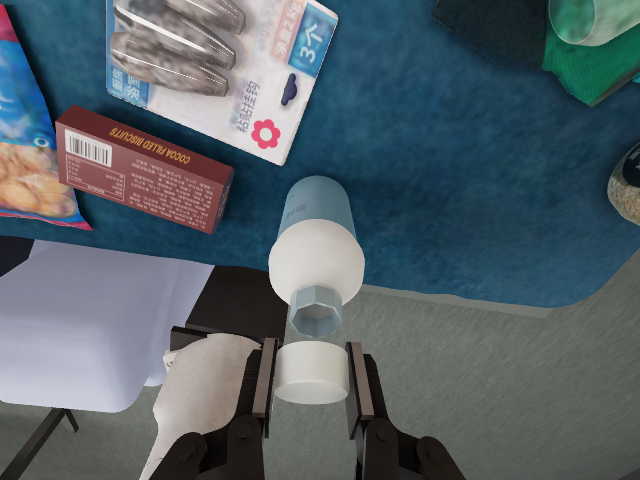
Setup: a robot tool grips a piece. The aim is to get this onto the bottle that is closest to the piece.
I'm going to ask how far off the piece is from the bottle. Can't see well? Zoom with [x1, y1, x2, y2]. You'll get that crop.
[250, 270, 410, 430]
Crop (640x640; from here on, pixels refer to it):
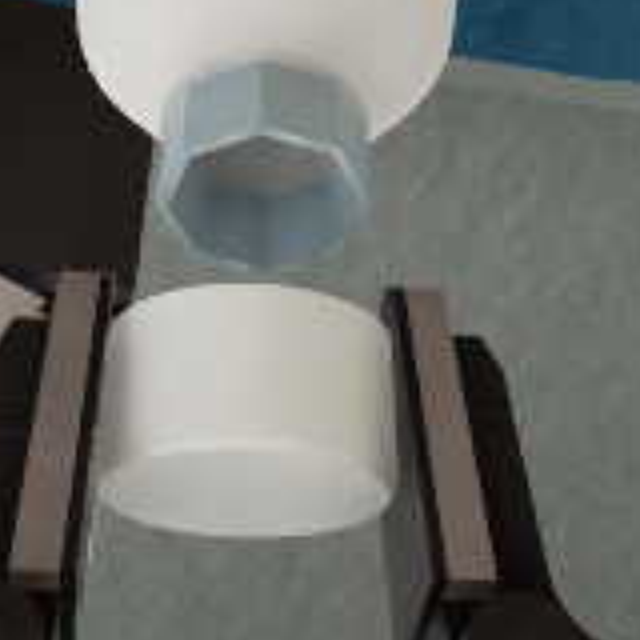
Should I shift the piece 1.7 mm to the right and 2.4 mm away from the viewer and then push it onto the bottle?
No. That move goes the wrong way. Swing the piece's back end 13.9° toward the viewer, pivoting on its leading end. Move the piece 1.7 mm to the right and 2.4 mm toward the viewer. Then guide it straight on.
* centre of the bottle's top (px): [264, 204]
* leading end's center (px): [249, 345]
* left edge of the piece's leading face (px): [107, 342]
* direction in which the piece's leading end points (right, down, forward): [0.01, -0.72, 0.70]
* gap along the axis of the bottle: 20.9 mm
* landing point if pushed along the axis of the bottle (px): [252, 216]
